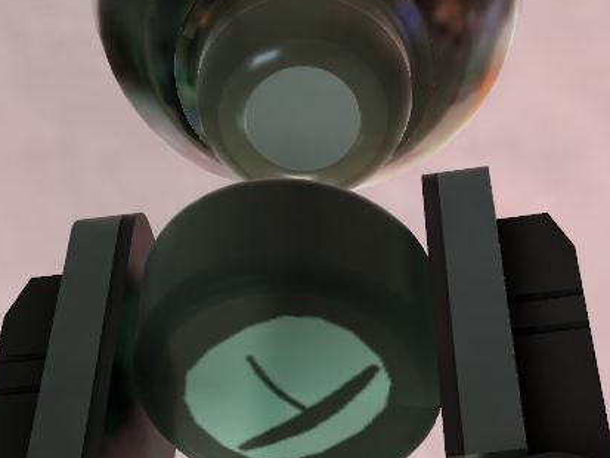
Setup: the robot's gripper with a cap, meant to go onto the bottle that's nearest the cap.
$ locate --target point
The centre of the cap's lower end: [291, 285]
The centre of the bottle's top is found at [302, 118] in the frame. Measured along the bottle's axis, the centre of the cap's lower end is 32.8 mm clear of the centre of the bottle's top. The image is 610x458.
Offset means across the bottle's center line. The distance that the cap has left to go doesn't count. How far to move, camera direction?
4 mm toward the camera.

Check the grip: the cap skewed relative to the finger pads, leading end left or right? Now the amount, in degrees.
0°

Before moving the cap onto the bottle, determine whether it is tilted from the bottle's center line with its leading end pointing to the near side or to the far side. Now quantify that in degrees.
near side, 10°

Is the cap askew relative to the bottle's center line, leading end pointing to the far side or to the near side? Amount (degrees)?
near side, 10°

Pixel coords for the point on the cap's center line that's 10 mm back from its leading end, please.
[287, 353]

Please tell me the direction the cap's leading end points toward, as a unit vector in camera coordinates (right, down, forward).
[0.05, -0.53, 0.85]

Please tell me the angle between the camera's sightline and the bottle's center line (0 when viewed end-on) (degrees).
24°

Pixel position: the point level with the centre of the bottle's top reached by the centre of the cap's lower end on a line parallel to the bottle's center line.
[302, 146]

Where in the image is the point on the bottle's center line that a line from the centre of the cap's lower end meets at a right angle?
[291, 254]

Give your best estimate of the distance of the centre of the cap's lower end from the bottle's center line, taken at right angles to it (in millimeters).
4 mm
